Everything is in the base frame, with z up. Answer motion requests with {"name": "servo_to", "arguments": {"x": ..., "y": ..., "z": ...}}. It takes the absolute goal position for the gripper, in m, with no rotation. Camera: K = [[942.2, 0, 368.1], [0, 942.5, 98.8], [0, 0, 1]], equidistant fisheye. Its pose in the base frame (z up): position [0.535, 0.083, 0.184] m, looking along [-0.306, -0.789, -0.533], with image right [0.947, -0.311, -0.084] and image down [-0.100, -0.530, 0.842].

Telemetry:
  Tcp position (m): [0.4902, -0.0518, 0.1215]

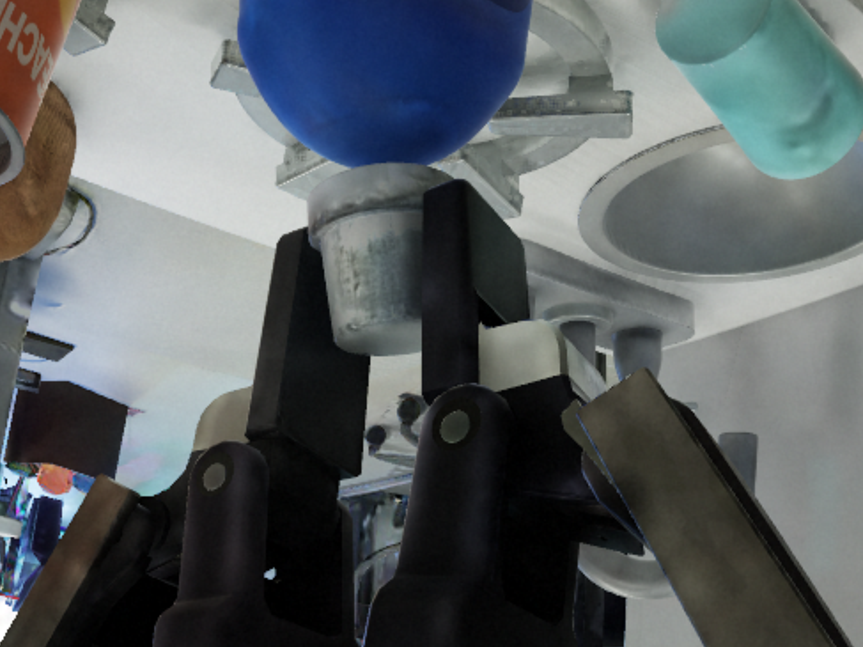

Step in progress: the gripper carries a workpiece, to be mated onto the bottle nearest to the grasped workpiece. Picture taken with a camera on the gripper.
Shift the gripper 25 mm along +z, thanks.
{"name": "servo_to", "arguments": {"x": 0.4902, "y": -0.0518, "z": 0.1465}}
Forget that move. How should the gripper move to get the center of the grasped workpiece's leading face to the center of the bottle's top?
{"name": "servo_to", "arguments": {"x": 0.4865, "y": -0.0473, "z": 0.1145}}
